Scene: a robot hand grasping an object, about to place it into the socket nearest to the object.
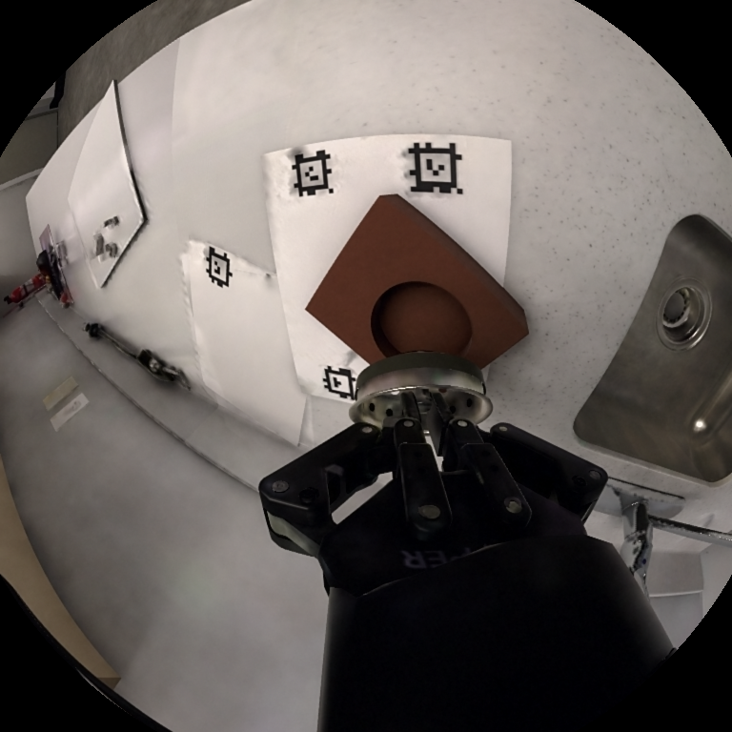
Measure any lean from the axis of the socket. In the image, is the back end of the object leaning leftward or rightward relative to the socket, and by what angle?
Rightward, 24°

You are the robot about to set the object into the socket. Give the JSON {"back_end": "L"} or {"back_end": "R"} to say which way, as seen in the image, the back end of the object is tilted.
{"back_end": "R"}

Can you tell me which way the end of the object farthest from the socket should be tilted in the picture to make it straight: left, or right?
Left

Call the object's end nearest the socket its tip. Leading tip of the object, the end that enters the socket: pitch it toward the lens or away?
Away

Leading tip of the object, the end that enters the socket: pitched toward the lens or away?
Toward the lens

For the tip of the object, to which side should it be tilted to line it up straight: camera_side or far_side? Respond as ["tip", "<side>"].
["tip", "far_side"]

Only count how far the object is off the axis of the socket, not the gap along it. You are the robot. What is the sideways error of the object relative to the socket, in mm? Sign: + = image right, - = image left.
+10.1 mm

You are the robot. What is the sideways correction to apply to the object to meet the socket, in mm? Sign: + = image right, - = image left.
-10.1 mm
